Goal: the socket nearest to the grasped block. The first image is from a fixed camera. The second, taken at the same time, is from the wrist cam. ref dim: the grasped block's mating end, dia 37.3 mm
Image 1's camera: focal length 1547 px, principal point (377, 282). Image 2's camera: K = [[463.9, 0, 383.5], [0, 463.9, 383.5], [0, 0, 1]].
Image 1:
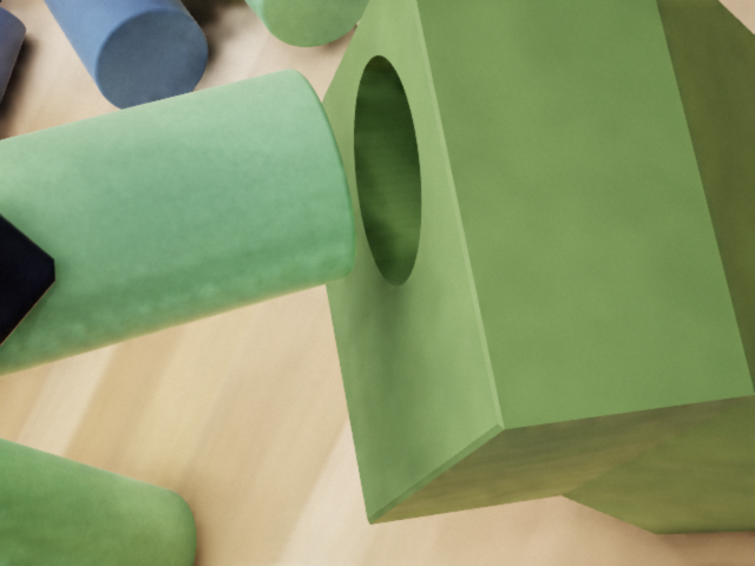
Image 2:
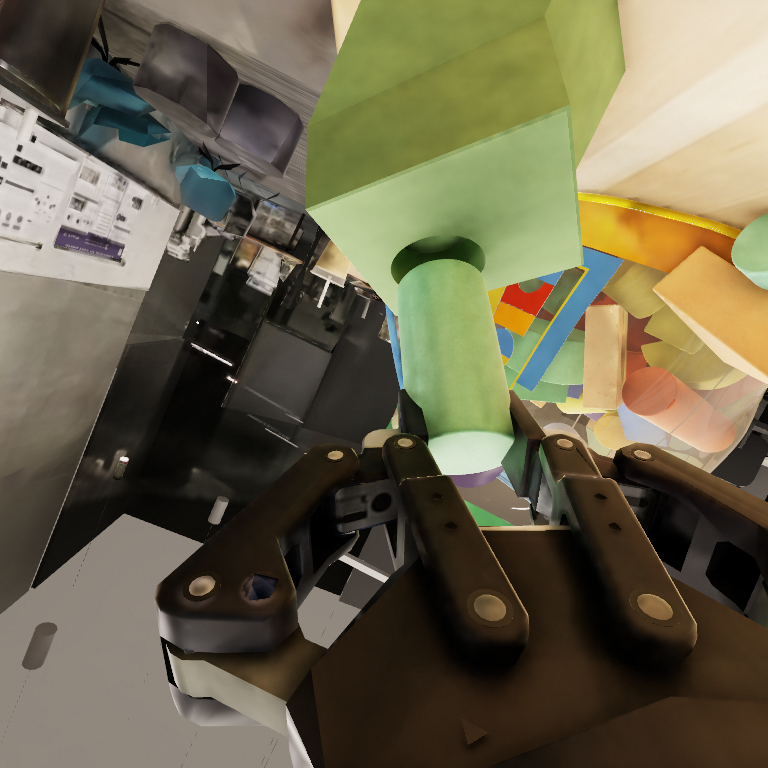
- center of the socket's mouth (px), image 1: (385, 171)
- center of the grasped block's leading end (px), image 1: (319, 173)
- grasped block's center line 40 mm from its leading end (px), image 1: (92, 232)
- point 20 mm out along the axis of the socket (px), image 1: (273, 181)
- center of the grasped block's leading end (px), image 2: (440, 291)
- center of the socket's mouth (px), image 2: (437, 267)
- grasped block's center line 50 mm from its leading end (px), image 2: (453, 395)
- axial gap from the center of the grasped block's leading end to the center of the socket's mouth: 11.7 mm
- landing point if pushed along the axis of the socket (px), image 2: (437, 268)
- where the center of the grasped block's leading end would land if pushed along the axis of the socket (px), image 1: (385, 167)
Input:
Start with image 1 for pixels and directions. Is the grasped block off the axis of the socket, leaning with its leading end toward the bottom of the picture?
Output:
no
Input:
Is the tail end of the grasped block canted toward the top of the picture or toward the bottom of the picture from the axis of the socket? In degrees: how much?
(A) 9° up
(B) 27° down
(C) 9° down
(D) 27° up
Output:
C
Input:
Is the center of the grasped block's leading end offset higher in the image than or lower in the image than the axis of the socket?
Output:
higher
